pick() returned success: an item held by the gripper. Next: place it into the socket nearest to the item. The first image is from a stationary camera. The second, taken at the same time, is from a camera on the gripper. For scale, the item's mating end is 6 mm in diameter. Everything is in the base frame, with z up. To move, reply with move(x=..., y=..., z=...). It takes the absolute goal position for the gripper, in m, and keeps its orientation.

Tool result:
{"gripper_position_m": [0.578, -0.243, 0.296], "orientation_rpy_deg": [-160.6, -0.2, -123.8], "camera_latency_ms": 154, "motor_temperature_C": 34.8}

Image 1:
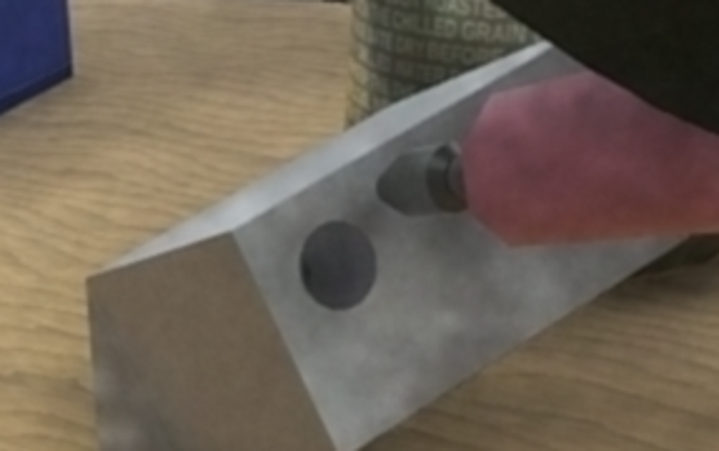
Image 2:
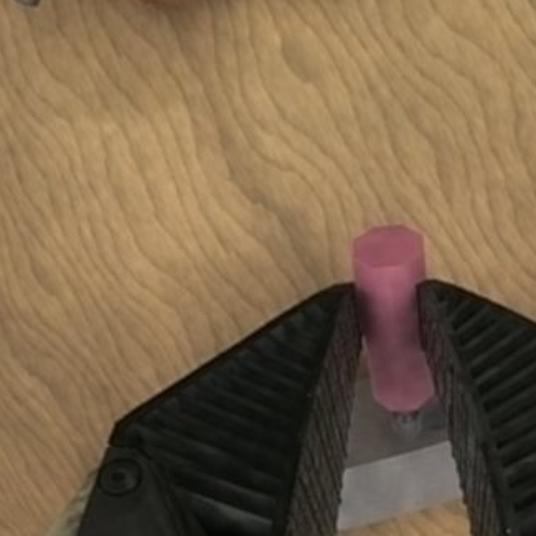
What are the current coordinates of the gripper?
[0.578, -0.243, 0.296]
